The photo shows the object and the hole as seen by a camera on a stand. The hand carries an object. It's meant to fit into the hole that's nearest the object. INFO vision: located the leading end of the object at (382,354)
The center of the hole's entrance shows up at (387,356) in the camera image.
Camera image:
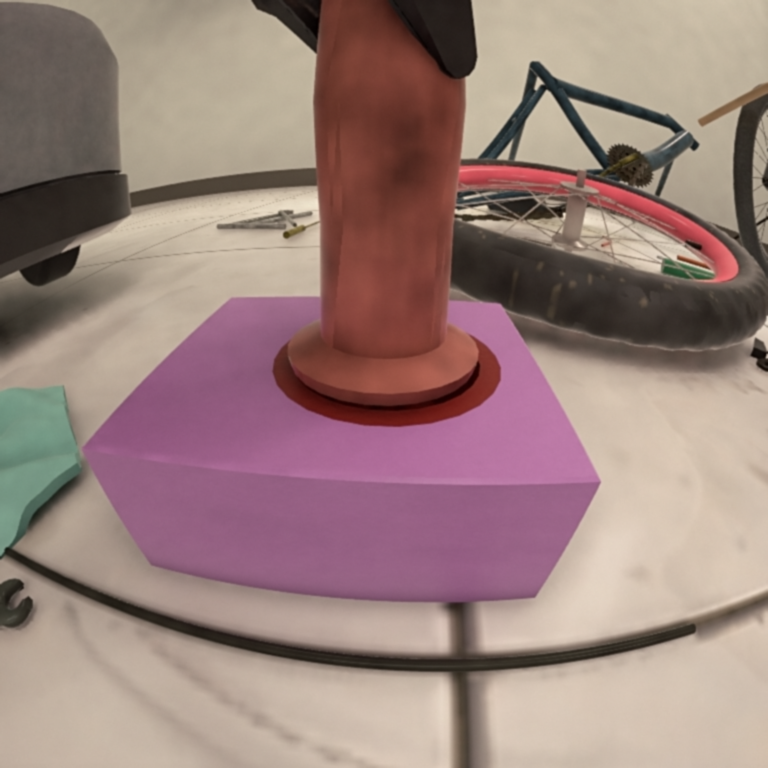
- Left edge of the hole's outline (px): (295,355)
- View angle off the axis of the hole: 63°
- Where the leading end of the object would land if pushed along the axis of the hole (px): (382,360)

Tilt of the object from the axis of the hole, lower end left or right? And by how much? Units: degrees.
0°

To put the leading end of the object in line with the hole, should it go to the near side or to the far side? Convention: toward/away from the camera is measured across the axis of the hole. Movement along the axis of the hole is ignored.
Far side

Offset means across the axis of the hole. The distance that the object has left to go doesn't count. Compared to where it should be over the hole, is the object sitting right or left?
left

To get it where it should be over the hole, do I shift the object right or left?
right
